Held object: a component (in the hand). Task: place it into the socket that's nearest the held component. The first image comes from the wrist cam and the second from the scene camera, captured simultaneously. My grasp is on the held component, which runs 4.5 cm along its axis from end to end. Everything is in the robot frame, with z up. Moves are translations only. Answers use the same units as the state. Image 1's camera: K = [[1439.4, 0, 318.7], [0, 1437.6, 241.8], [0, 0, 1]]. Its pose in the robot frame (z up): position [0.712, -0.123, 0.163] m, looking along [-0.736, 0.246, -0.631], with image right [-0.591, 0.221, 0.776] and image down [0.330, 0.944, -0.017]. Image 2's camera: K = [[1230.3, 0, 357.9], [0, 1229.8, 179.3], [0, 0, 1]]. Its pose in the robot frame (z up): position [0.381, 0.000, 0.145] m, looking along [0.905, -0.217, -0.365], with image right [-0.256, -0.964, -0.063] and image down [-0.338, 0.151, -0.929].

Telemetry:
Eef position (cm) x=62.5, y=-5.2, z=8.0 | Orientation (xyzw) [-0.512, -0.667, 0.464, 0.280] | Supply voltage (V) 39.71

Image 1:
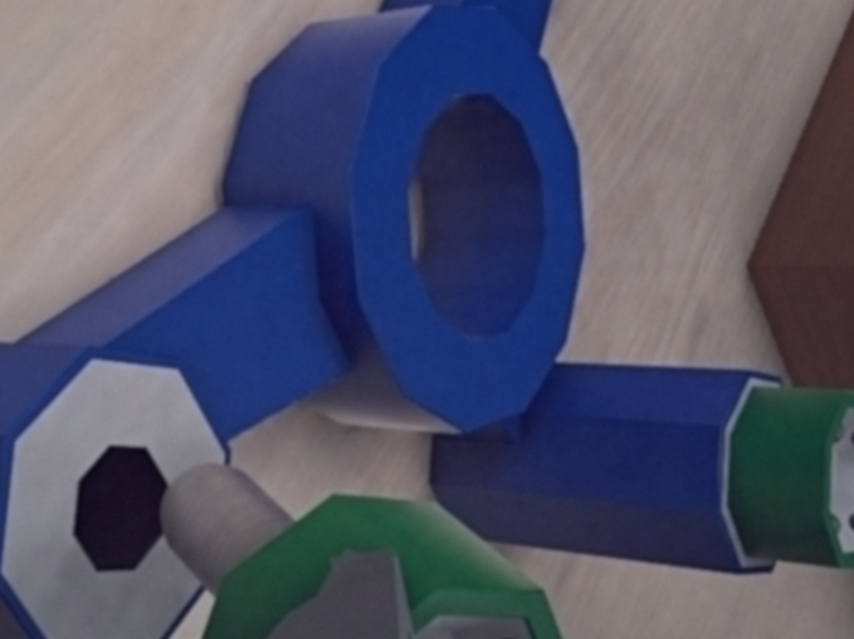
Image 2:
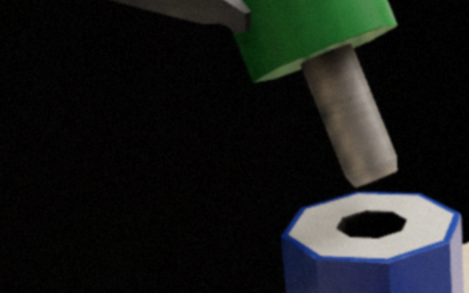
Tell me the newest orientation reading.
[-0.512, -0.667, 0.464, 0.280]
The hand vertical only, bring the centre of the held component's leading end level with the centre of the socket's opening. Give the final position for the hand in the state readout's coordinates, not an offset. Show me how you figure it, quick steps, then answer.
Now at x=62.5, y=-5.2, z=8.0
Move by x=0.0, y=0.0, z=-1.1
x: 62.5 + 0.0 = 62.5
y: -5.2 + 0.0 = -5.2
z: 8.0 - 1.1 = 6.9
Answer: x=62.5, y=-5.2, z=6.9
